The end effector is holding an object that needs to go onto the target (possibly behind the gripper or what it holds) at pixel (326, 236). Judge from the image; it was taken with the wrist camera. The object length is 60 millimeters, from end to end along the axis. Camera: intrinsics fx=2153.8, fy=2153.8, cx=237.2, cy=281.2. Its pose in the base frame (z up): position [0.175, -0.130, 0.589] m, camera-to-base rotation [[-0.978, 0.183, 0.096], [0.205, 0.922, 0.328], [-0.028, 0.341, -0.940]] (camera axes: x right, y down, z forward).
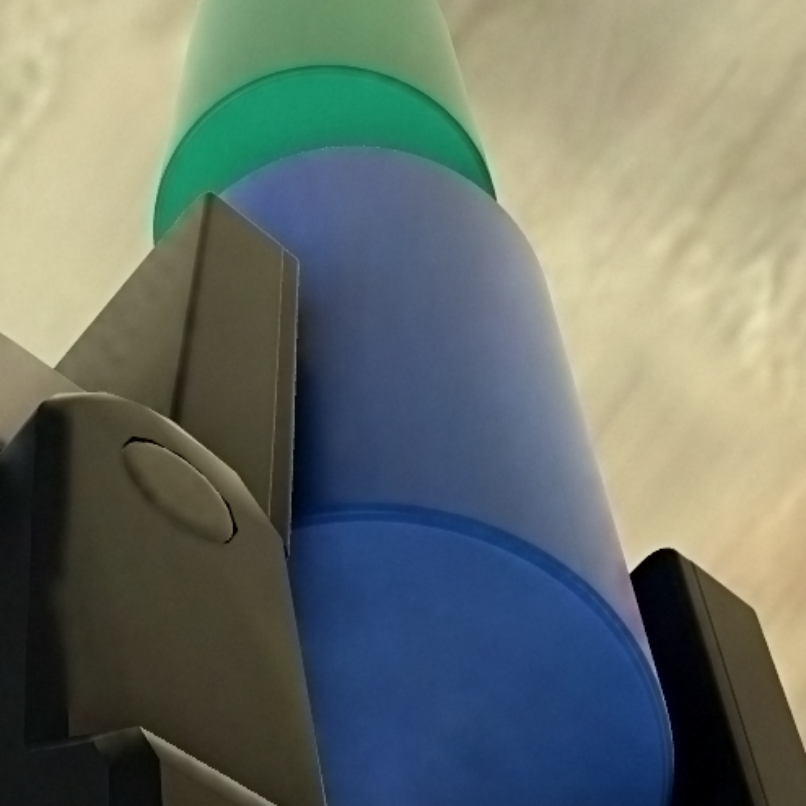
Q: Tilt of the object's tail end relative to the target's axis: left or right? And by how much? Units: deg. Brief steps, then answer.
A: Leading end at [352, 334]
50 mm back along its center line: [364, 682]
If it were straight, that would be at [374, 682]
The difference has a component of 9.6 px left
At about 19.19 px/mm, that's 9.6 / 19.19 = 0.5 mm
Its tail end leans asin(0.5 / 50) = 1° that way, so its leading end points right
=> 1° left
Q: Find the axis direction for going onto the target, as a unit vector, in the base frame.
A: [0.00, 0.00, -1.00]
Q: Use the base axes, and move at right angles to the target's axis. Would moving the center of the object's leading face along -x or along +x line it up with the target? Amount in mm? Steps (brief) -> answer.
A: Move right ≈ -1.7 mm, along [-0.99, 0.15, 0.00]
Move to the far side ≈ 0.4 mm, along [0.15, 0.99, 0.00]
x: -1.7 × -0.99 + 0.4 × 0.15 = 1.7 mm
=> 1.7 mm +x
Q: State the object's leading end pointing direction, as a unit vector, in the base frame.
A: [-0.01, 0.00, -1.00]
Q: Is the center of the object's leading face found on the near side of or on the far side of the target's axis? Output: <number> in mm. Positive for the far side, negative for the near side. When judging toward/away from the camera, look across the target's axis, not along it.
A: -0.4
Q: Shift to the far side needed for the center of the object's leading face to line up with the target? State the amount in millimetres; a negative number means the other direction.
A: 0.4
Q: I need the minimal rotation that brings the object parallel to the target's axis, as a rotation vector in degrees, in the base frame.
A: [0, -1, 0]
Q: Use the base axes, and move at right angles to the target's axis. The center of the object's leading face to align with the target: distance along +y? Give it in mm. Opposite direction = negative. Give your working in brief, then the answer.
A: Move right ≈ -1.7 mm, along [-0.99, 0.15, 0.00]
Move to the far side ≈ 0.4 mm, along [0.15, 0.99, 0.00]
y: -1.7 × 0.15 + 0.4 × 0.99 = 0.1 mm
=> 0.1
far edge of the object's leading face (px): [361, 513]
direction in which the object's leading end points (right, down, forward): [0.04, -0.34, 0.94]
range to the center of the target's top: 18.2 cm
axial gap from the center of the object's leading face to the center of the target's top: 23.9 mm
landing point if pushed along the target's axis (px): [346, 231]
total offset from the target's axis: 1.8 mm
